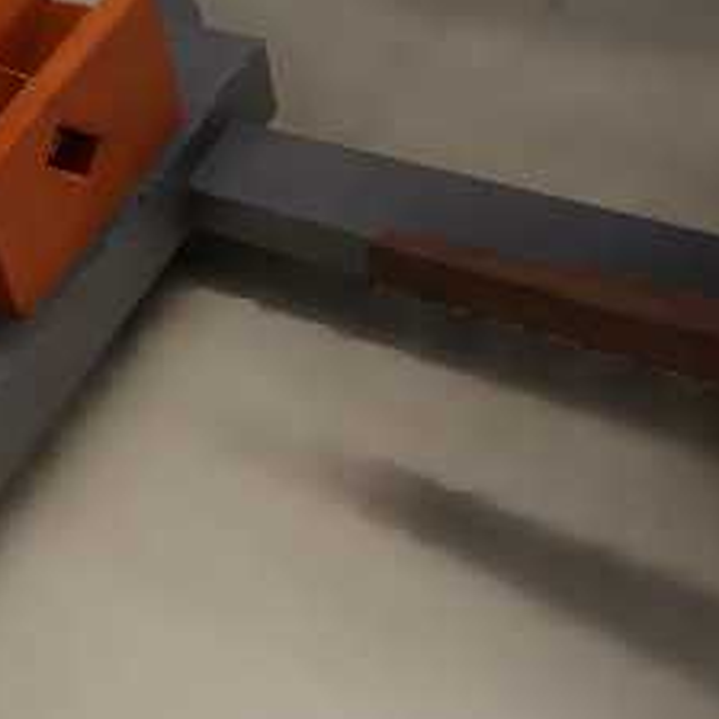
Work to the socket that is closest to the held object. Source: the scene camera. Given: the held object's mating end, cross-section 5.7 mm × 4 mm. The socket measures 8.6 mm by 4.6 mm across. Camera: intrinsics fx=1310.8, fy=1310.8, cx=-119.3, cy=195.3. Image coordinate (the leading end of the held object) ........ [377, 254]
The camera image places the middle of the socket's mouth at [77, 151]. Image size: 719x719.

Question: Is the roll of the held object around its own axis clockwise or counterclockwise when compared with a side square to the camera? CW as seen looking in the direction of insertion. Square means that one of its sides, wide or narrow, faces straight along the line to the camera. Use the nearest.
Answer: Counterclockwise
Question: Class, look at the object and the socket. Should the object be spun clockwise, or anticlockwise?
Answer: clockwise
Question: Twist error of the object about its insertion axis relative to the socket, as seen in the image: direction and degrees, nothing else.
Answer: counterclockwise 23°
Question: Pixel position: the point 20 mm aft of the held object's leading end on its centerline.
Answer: [621, 316]
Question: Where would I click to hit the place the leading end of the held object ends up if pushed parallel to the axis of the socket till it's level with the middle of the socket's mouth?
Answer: [75, 167]
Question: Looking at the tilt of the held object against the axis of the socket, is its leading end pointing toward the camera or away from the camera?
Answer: Away
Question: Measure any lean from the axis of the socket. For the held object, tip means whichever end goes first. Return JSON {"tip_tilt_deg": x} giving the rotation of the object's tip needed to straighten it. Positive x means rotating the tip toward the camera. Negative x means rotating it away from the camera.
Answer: {"tip_tilt_deg": 7}
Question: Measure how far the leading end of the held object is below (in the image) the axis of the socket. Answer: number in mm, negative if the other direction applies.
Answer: 2
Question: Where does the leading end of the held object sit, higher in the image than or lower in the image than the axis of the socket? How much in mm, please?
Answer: Lower, 2 mm
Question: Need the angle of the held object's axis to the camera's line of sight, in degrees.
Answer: 65 deg
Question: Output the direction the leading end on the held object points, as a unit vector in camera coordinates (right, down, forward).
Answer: [-0.67, -0.20, 0.71]
